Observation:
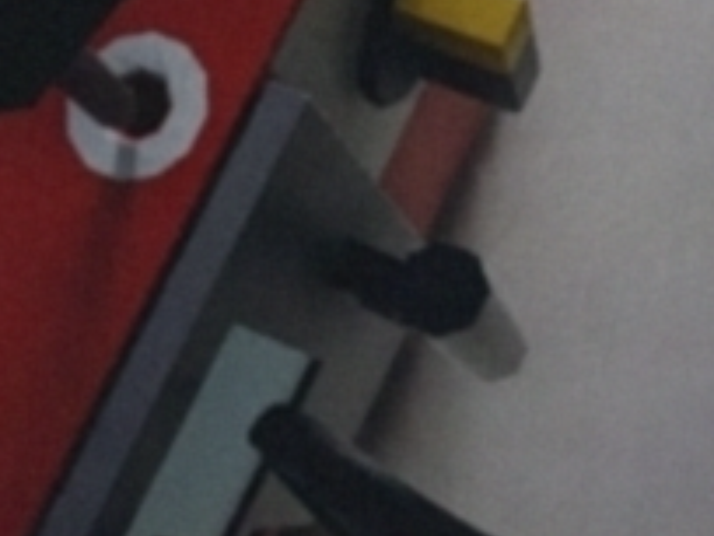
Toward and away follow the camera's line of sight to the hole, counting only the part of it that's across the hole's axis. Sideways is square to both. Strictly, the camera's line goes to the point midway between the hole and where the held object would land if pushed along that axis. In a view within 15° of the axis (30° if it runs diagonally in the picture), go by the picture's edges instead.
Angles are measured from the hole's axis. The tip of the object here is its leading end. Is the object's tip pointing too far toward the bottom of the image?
Yes
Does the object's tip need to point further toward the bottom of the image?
No
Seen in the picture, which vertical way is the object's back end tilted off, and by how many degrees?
Up, 3°
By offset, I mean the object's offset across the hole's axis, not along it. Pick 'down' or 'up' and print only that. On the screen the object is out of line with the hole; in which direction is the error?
down
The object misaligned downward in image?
Yes
